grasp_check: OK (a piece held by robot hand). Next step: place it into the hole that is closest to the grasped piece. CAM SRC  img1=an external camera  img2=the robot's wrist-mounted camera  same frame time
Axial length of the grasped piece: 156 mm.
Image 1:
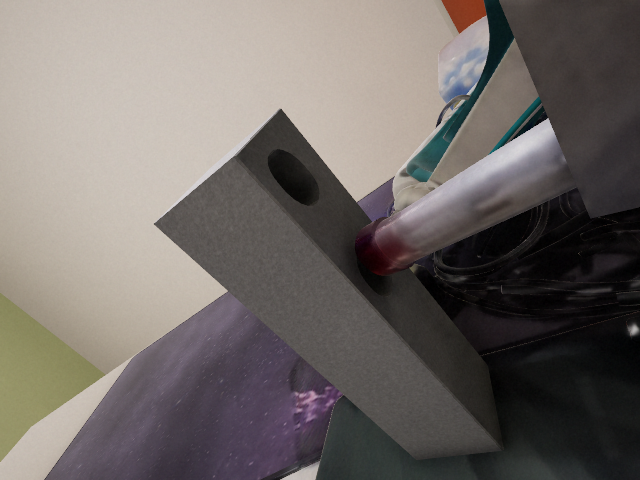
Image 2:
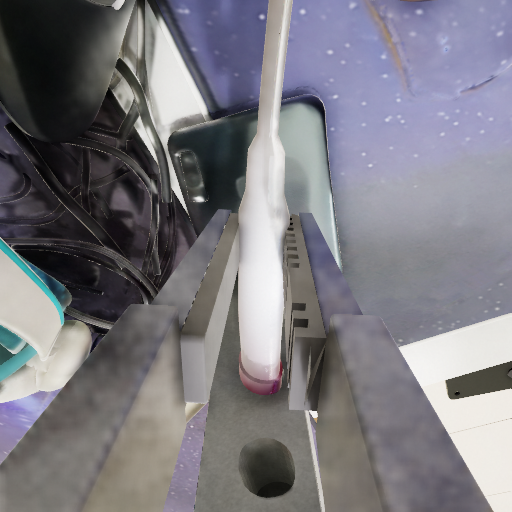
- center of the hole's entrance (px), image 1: (375,270)
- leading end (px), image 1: (377,251)
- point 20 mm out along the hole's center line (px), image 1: (442,240)
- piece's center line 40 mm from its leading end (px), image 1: (525,174)
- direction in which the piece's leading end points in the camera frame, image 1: [-0.57, 0.38, 0.72]
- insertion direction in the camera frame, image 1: [-0.76, 0.42, 0.50]
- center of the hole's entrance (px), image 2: (262,373)
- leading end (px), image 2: (260,375)
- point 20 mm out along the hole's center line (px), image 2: (250,329)
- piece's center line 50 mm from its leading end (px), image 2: (265,256)
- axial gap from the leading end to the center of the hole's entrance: 4.3 mm
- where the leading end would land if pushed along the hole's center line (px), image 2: (263,384)
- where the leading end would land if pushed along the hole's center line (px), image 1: (364,257)

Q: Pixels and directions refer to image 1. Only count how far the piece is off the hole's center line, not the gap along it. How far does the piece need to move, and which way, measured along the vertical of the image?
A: 4.5 mm toward the bottom

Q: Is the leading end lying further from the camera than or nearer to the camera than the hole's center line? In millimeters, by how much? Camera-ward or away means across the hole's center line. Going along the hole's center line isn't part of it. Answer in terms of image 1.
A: nearer, 2.9 mm

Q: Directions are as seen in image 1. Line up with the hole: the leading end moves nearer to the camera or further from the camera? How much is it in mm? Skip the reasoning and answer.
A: further, 2.9 mm

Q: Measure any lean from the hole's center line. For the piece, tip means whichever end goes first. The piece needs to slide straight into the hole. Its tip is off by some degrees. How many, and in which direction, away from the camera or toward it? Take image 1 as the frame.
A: 17 degrees, away from the camera.

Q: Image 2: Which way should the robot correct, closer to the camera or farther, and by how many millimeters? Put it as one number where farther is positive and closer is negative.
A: +5.3 mm

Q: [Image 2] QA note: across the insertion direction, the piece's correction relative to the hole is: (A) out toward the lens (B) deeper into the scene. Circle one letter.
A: B
